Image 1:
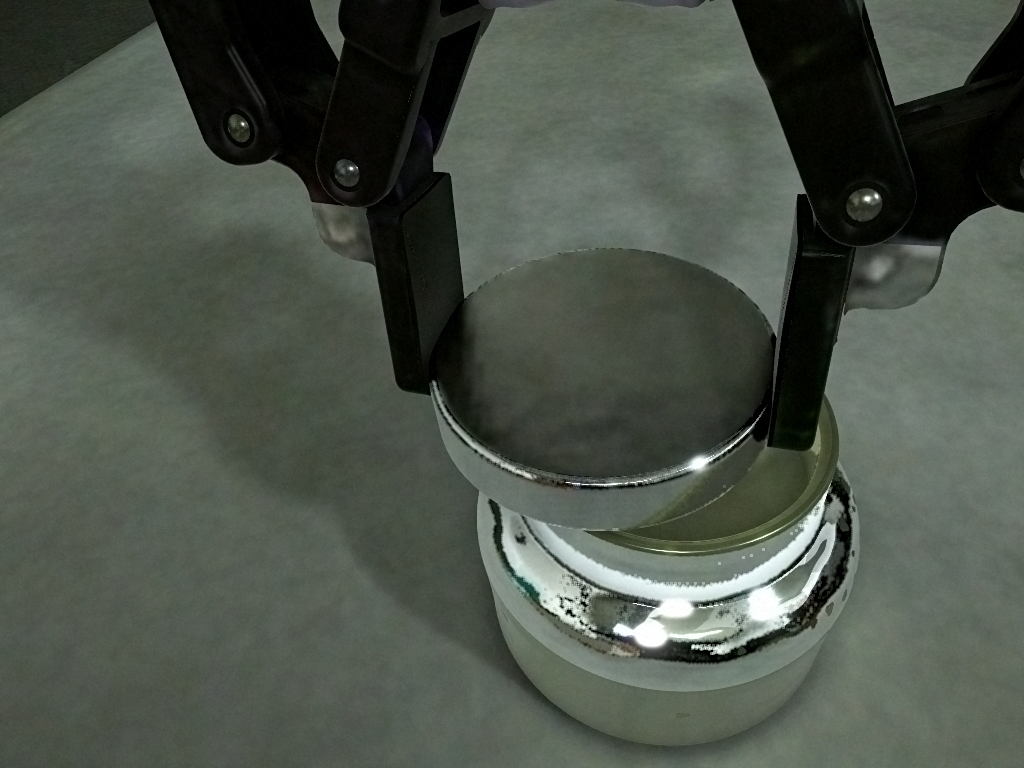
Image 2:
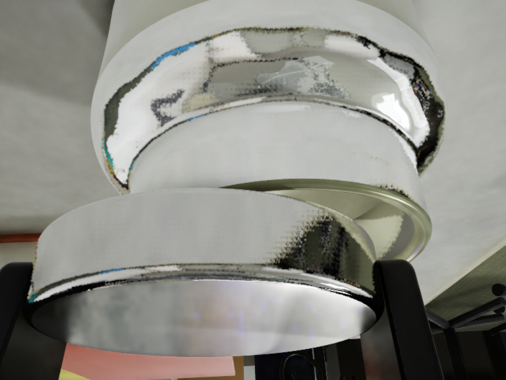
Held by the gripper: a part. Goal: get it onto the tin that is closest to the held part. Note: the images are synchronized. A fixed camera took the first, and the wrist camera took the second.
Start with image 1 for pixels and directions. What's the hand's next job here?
Shift the part 13.1 mm right and 3.4 mm to the near side. Then push it straight on.
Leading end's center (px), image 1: (601, 393)
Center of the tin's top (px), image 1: (669, 414)
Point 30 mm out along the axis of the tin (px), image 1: (681, 288)
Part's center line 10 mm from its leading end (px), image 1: (600, 355)
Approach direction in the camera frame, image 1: [0.08, 0.71, 0.70]
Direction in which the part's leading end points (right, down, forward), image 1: [0.10, 0.71, 0.70]
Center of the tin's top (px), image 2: (277, 259)
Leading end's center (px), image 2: (211, 266)
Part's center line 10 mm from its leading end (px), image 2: (210, 317)
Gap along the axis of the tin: 1.3 mm
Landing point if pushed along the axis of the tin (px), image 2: (211, 260)
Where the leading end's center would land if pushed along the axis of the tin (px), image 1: (601, 398)
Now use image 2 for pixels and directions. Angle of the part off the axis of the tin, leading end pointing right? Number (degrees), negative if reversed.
1
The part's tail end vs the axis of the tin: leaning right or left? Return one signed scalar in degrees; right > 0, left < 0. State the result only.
-1
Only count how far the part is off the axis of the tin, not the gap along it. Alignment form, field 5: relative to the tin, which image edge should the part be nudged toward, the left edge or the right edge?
Right edge
